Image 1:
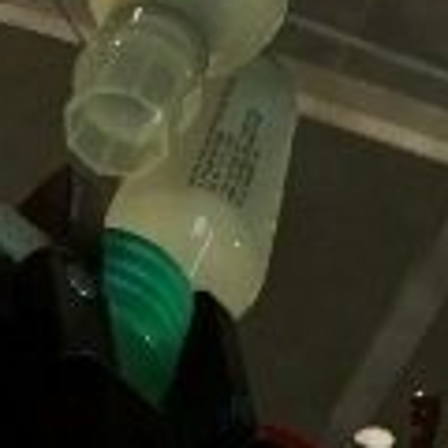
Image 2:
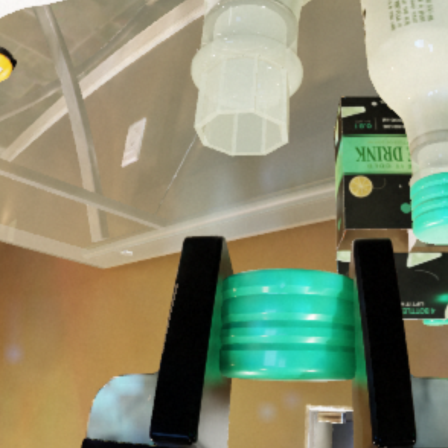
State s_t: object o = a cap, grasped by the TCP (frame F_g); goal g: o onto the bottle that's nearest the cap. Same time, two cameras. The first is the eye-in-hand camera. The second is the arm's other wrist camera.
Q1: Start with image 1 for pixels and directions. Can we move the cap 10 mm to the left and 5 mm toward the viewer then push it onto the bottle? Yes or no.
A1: Yes. It's already straight, so go ahead.
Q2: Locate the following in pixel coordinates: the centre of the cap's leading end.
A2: (113, 287)
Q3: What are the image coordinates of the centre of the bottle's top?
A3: (116, 133)
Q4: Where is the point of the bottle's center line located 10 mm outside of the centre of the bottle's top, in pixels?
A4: (102, 164)
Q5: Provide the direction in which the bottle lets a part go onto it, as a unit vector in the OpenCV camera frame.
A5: [0.26, -0.62, 0.74]
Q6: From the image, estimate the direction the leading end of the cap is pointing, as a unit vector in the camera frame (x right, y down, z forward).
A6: [0.26, -0.62, 0.74]
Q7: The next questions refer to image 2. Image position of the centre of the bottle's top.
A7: (242, 134)
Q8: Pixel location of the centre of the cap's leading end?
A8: (290, 283)
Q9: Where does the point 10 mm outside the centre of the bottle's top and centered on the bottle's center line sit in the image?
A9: (239, 176)
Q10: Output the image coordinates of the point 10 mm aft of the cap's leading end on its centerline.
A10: (289, 337)
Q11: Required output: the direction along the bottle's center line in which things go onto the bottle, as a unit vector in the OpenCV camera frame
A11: [0.02, -0.96, 0.27]
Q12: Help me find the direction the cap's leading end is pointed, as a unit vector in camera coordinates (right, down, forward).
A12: [0.02, -0.96, 0.26]
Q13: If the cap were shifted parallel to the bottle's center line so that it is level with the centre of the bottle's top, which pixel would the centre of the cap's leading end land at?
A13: (292, 133)
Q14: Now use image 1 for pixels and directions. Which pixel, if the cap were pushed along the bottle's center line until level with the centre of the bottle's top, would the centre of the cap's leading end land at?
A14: (157, 173)
